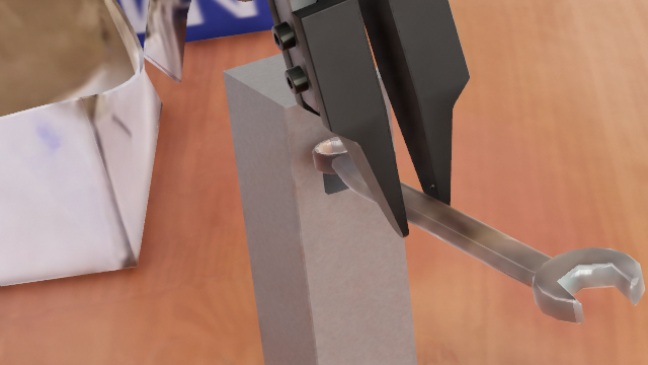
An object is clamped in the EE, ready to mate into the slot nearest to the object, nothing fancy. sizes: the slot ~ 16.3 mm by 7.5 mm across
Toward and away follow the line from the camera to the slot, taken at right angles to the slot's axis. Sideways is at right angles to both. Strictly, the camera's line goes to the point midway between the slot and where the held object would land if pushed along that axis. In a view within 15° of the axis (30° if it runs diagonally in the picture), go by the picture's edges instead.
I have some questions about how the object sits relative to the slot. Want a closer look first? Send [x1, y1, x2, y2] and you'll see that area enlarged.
[220, 50, 400, 230]
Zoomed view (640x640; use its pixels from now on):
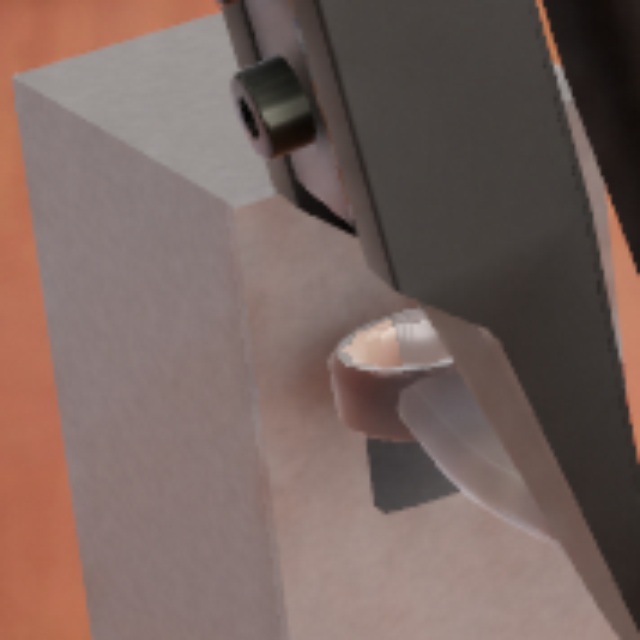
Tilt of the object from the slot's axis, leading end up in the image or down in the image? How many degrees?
Down, 1 deg
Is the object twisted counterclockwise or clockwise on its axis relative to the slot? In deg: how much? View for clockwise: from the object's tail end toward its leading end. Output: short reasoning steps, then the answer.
Across its leading end, its midline runs from (389, 312) to (403, 380)
Matched to the slot, that would run from (390, 312) to (402, 381)
So it's rolled about 1° counterclockwise
Answer: Counterclockwise, 1 deg
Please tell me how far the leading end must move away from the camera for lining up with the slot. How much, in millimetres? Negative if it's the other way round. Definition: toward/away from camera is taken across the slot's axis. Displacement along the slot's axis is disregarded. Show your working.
Leading end at (396, 346), slot at (470, 437)
Gap along the axis ≈ 2.1 mm
Pushed straight in, it lands at (380, 337)
Its miss has a component of 128.0 px toward the camera
Scale that way ≈ 11.69 px/mm
Offset = 128.0 / 11.69 = 10.9 mm
Answer: +10.9
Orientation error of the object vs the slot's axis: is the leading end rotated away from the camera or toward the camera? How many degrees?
Away, 10 deg
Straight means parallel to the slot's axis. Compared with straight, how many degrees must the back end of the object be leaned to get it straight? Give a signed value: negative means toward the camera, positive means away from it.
+10°
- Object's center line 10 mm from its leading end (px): (451, 377)
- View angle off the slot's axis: 36 deg
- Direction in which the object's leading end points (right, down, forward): [-0.37, -0.22, 0.90]
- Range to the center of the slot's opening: 48.0 cm
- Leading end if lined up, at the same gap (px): (485, 447)
